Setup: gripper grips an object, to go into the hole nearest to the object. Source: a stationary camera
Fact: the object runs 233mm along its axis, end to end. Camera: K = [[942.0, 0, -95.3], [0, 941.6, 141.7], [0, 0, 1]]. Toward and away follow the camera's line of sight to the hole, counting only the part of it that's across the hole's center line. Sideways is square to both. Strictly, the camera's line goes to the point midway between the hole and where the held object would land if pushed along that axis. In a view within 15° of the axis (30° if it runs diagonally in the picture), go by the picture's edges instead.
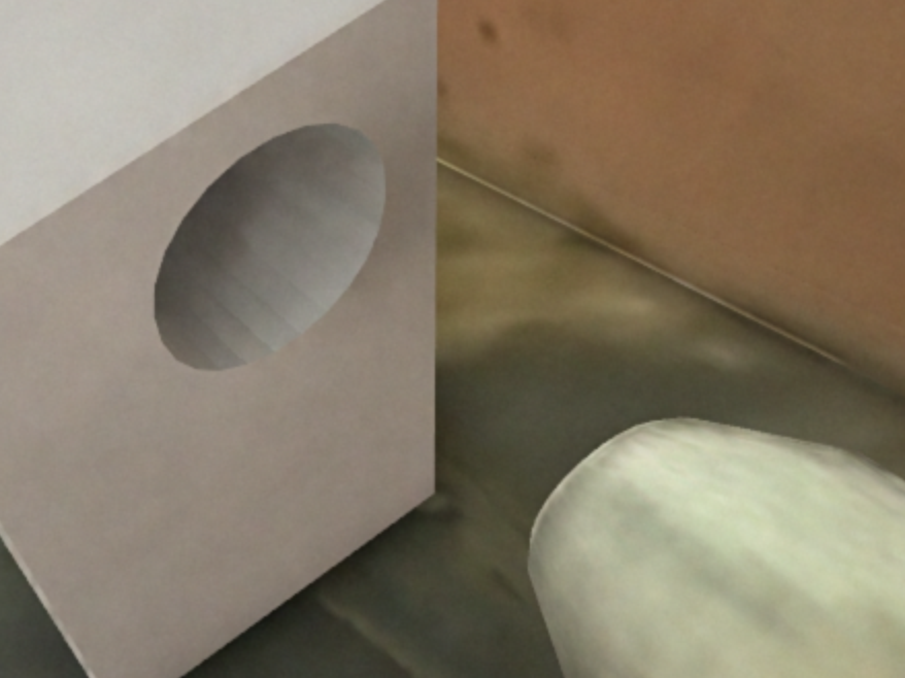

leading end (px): (595, 491)
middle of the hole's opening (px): (273, 255)
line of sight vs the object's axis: 76.7 degrees
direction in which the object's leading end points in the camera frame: [-0.39, -0.50, 0.77]
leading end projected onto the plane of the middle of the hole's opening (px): (264, 230)
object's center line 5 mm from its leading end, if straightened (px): (690, 566)
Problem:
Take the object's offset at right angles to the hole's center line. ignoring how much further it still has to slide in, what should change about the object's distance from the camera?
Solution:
make it farther
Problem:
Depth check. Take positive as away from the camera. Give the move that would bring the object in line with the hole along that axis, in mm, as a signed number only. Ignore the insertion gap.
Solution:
+3.3
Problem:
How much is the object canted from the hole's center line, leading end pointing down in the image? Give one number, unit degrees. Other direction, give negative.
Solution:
-1.5
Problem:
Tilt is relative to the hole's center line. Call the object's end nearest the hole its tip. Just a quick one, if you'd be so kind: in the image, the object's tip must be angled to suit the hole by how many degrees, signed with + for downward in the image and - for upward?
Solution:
+1.5°
